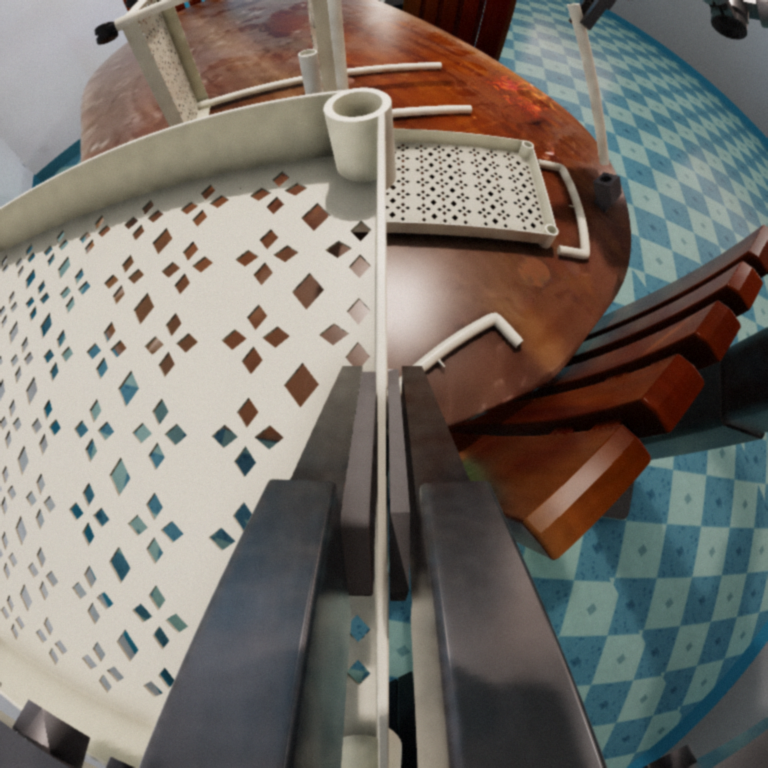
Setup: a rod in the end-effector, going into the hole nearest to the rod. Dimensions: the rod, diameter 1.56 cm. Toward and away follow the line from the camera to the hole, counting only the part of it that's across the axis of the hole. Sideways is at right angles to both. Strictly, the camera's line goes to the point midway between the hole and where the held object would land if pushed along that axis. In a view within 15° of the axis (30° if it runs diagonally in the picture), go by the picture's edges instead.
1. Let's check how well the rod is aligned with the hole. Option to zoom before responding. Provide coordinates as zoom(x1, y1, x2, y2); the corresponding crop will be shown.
zoom(570, 120, 670, 220)
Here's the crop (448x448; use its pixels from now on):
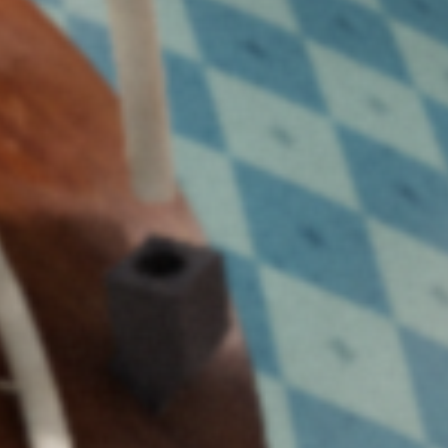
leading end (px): [154, 191]
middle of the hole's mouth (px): [161, 264]
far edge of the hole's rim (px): [158, 251]
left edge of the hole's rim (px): [134, 265]
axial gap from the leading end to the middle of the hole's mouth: 3.0 cm
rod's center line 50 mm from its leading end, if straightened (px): [128, 59]
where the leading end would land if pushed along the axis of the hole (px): [166, 267]
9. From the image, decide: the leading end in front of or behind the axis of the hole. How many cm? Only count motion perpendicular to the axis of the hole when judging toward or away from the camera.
Can't tell exactly from this view: somewhere between 1.2 cm in front and 0.2 cm behind. I'd look again from closer, or from another side.
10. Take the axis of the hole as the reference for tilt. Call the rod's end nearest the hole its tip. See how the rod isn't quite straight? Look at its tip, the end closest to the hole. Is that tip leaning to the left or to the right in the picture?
Left
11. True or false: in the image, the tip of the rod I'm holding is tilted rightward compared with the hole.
False
